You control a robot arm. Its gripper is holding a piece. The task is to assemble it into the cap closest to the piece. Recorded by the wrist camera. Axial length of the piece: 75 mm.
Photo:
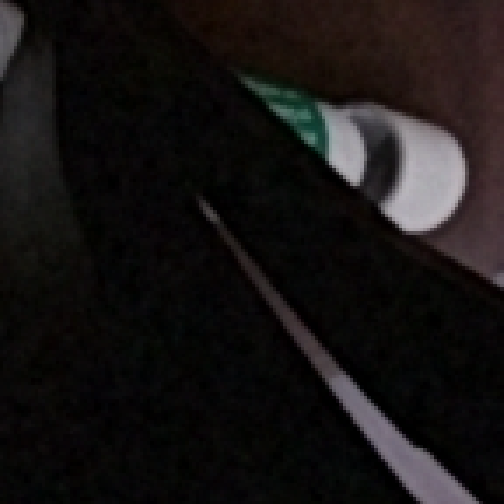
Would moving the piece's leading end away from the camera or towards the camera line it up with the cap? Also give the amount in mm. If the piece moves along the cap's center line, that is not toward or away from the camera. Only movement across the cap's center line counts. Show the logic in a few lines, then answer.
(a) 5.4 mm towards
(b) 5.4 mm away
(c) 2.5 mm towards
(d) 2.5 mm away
Leading end at x=323, y=157, cap at x=349, y=163
Gap along the axis ≈ 3.5 mm
Pushed straight in, it lands at x=336, y=160
Its miss has a component of 13.8 px away from the camera
Scale that way ≈ 5.57 px/mm
Offset = 13.8 / 5.57 = 2.5 mm
So: c

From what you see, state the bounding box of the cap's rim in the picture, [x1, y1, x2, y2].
[303, 109, 398, 218]

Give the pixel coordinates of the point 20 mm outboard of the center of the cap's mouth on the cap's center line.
x=267, y=145

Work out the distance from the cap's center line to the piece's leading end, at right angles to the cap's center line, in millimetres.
2.5
